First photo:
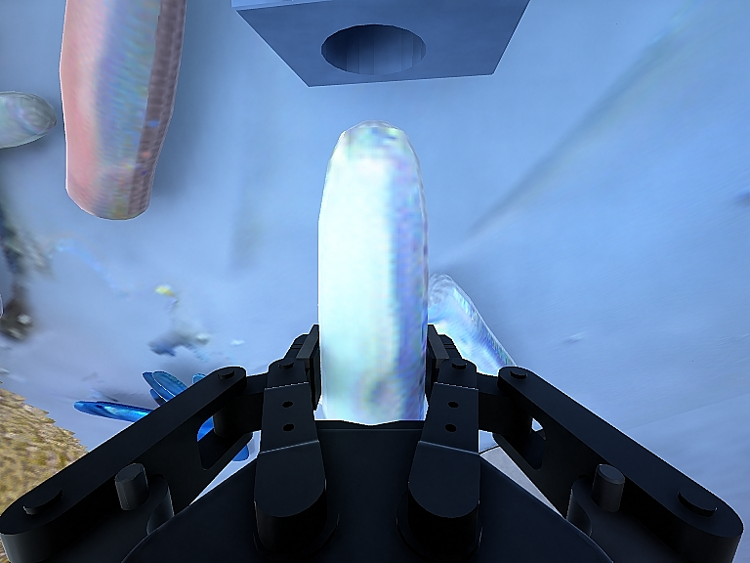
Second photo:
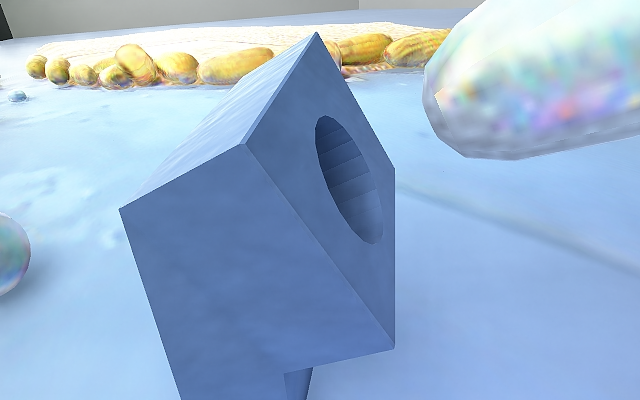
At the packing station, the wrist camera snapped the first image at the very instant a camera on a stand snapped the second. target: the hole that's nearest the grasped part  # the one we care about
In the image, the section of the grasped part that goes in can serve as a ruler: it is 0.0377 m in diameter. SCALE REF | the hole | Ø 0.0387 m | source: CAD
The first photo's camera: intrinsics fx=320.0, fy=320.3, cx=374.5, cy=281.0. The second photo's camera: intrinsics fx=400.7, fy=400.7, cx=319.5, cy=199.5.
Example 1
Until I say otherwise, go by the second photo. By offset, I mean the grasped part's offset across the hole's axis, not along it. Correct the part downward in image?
Yes
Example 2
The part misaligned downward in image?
No
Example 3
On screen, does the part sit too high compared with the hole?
Yes
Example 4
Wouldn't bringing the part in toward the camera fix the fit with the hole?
No
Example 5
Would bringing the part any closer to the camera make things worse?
Yes
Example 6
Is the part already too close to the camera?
Yes
